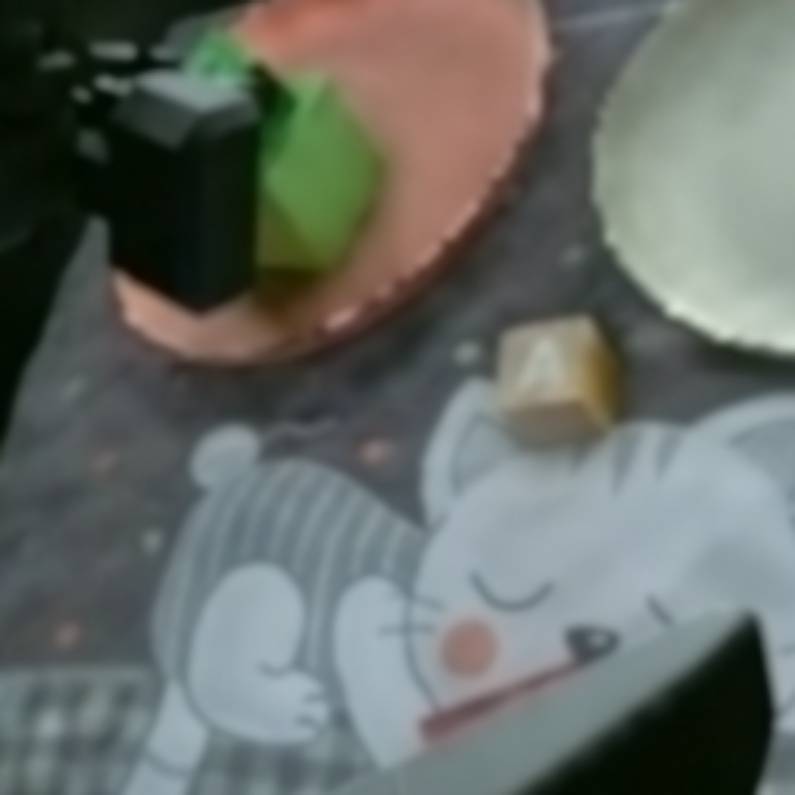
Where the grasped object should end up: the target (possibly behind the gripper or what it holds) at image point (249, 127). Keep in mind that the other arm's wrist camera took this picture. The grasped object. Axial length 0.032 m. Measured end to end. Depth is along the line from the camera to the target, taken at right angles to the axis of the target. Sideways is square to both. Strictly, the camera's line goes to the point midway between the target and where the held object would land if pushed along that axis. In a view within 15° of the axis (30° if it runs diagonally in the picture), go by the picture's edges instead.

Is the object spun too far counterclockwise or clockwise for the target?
Clockwise

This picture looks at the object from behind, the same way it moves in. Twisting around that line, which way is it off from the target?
Clockwise.

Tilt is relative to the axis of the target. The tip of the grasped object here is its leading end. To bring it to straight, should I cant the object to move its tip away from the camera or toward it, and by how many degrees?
Tip toward the camera, 9°

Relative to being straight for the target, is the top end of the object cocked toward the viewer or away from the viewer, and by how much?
Toward the viewer, 9°

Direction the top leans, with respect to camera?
Toward the camera.

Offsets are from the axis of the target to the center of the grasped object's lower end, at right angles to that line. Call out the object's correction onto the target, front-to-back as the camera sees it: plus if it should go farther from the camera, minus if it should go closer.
+6 mm

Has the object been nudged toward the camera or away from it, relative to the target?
Toward it

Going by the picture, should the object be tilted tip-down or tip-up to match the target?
tip-down

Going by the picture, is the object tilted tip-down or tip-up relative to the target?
tip-up

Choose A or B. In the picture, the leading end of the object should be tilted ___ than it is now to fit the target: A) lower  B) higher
A
